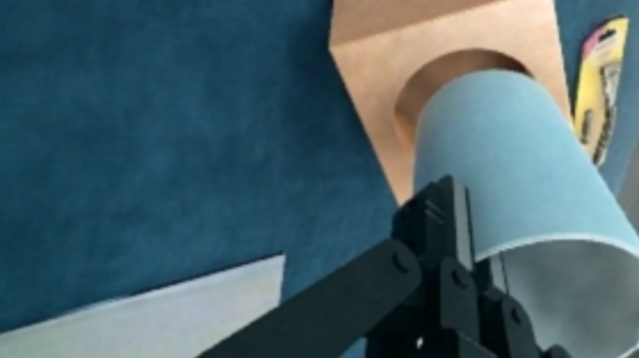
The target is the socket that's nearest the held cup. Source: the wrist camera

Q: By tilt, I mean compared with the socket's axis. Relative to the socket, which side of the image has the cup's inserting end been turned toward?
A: Right
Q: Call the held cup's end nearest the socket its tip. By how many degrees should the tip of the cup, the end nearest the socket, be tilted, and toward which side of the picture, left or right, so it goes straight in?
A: 2° to the left
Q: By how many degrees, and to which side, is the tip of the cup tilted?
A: 2° to the right
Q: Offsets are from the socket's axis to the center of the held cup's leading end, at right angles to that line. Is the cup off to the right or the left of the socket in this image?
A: The right
